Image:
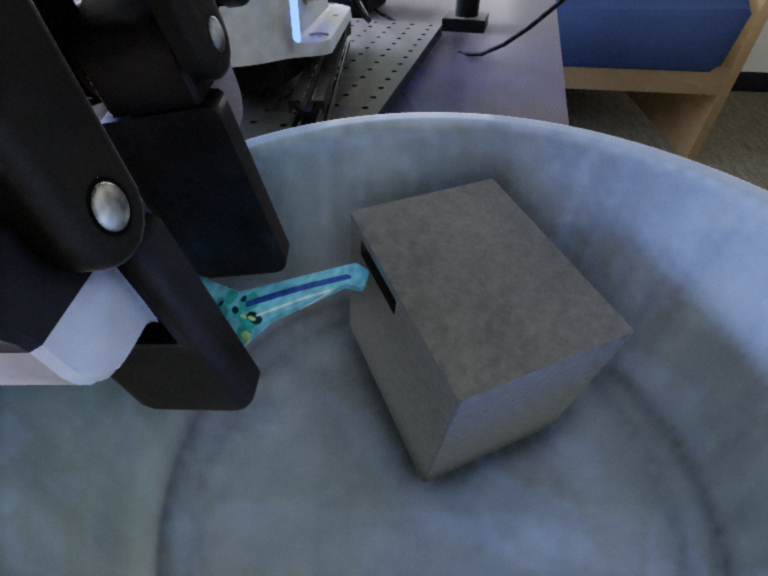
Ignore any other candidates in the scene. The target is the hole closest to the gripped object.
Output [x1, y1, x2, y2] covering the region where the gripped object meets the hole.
[180, 200, 420, 440]
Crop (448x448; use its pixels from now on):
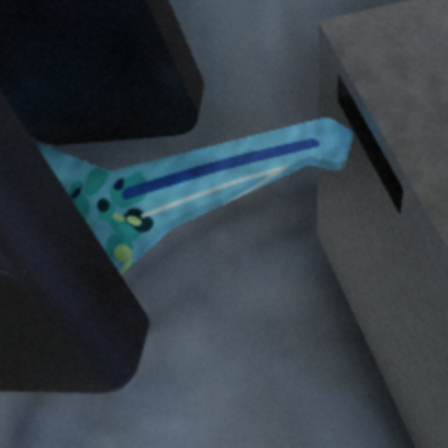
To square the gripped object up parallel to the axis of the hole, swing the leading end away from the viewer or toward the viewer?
Toward
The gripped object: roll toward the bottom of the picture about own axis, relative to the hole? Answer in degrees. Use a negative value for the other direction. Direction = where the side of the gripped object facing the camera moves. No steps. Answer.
+1
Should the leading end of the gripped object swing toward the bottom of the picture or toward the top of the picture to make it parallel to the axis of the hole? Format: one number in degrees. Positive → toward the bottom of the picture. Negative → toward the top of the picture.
+2
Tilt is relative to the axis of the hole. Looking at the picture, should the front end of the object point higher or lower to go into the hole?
lower
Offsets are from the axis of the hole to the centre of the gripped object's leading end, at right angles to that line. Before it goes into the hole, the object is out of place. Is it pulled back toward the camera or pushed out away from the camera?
Pushed out
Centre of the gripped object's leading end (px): [350, 132]
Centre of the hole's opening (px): [367, 141]
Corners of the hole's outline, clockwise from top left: [338, 72], [403, 189], [400, 215], [337, 100]
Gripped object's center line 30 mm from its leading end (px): [115, 208]
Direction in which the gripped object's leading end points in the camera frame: [0.86, -0.30, 0.42]
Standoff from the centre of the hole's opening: 1 mm
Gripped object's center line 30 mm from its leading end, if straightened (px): [110, 199]
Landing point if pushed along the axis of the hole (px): [360, 129]
